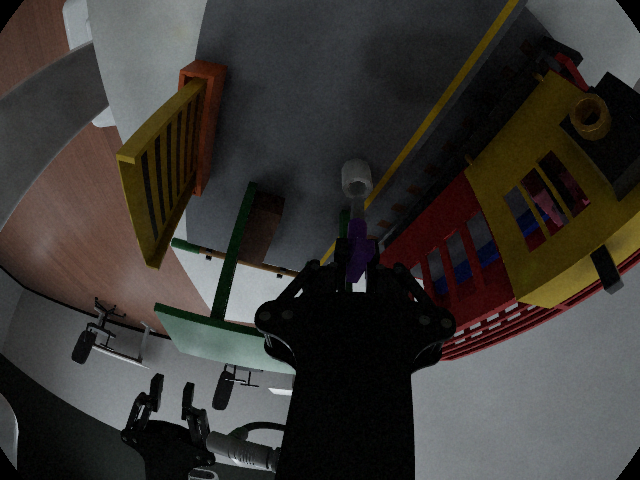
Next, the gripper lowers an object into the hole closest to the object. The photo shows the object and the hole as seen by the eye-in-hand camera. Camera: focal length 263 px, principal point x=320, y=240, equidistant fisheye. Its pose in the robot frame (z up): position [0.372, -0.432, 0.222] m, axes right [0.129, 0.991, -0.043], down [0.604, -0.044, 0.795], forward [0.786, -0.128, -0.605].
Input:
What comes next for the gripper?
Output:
Tilt the object's tail end 3.5° to the right, pivoting on its leading end. Shift the object 3.2 mm nearer to the camera. Then push it straight in.
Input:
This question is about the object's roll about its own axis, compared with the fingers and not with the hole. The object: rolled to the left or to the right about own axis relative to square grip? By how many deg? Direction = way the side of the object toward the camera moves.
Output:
Hard to tell from this view: somewhere between 2.0° left and 29.0° right. I'd look again from closer, or from another side.
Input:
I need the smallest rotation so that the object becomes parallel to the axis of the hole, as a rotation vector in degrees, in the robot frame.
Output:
[-4, 1, 0]
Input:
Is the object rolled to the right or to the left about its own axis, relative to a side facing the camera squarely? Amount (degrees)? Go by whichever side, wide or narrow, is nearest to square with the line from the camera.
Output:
Unclear from this view: somewhere between 6.0° left and 25.0° right. I'd look again from closer, or from another side.
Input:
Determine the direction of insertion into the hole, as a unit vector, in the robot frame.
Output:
[0.00, 0.00, -1.00]
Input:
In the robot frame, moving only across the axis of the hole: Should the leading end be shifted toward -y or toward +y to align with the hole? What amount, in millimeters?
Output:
0.6 mm +y
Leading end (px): x=357, y=199
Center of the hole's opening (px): x=357, y=189
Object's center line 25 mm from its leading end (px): x=357, y=224
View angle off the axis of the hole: 41.8°
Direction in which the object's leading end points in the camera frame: [0.11, -0.79, 0.61]
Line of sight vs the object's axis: 43.2°
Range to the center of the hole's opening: 20.0 cm
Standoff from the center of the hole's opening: 8.1 mm
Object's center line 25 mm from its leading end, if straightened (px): x=359, y=225
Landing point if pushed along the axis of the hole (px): x=357, y=192
